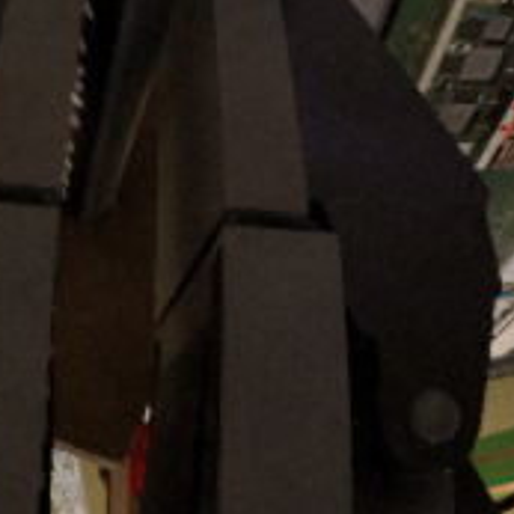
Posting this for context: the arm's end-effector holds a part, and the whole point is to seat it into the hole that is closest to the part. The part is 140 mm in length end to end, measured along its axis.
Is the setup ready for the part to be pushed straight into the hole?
Yes. It's lined up and straight, so push it straight in.
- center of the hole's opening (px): (85, 190)
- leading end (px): (84, 190)
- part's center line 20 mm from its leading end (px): (97, 129)
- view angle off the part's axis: 27 deg
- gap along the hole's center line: 1 mm
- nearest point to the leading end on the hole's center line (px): (86, 189)
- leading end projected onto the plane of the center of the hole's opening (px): (83, 192)
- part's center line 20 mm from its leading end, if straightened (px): (94, 132)
